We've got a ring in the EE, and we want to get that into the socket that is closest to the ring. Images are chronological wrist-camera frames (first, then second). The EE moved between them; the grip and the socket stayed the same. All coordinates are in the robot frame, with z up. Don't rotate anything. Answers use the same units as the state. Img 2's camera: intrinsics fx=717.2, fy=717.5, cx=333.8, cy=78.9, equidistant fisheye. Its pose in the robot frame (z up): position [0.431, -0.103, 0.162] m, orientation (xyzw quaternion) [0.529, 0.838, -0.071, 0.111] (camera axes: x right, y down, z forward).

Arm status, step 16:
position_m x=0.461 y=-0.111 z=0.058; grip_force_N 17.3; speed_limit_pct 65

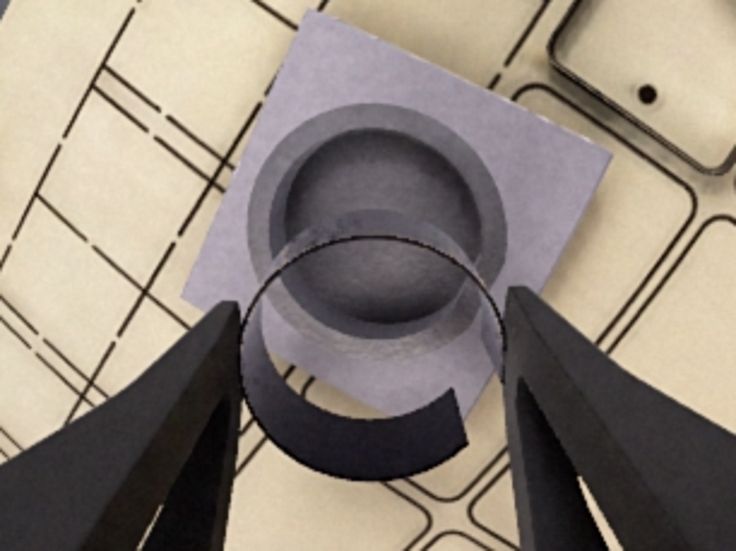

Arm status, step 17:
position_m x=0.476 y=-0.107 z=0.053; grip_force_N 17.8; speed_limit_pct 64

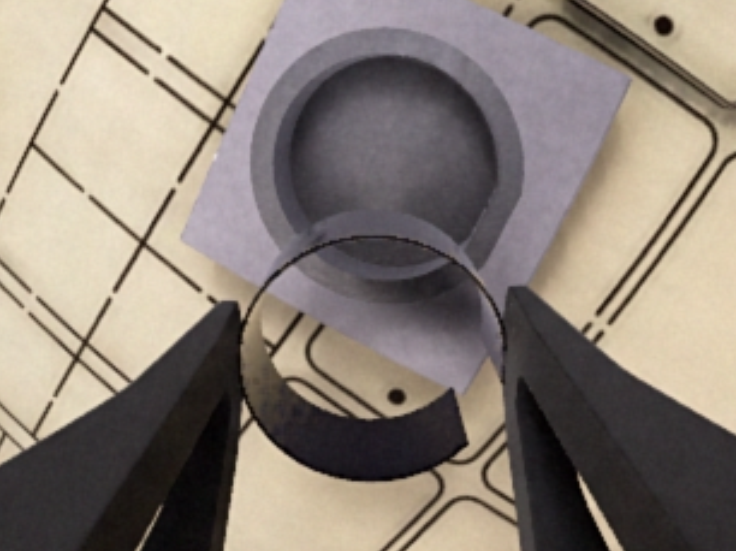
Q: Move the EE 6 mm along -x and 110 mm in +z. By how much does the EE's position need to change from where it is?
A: x=-0.006 y=0.000 z=0.110
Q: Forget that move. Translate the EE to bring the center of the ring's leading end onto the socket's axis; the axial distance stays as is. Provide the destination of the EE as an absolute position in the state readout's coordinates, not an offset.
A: x=0.451 y=-0.120 z=0.053
